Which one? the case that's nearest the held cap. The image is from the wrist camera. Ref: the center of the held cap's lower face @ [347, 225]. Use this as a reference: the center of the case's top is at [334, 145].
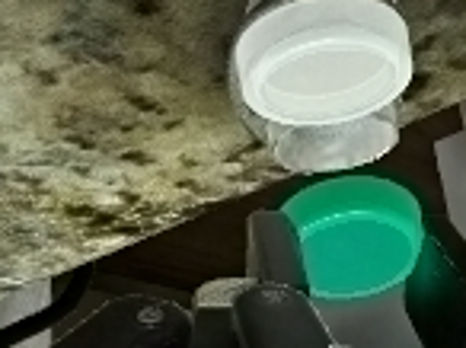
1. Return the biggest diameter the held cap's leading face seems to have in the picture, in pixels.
149

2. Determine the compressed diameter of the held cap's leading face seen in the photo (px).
92

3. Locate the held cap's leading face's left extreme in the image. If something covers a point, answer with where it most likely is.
[273, 236]

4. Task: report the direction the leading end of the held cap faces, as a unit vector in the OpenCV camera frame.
[0.01, -0.72, 0.70]

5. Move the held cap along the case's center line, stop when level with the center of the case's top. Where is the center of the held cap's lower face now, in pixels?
[335, 153]

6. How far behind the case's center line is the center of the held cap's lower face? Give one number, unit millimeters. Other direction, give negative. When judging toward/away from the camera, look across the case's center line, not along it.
3.8

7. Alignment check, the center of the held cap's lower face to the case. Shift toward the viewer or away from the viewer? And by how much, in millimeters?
3.8 mm toward

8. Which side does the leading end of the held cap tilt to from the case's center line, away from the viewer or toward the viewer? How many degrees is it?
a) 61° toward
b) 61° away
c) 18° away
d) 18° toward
c

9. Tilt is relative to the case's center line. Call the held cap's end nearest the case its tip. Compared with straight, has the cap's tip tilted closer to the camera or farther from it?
Farther from the camera.

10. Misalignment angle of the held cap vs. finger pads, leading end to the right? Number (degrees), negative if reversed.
0
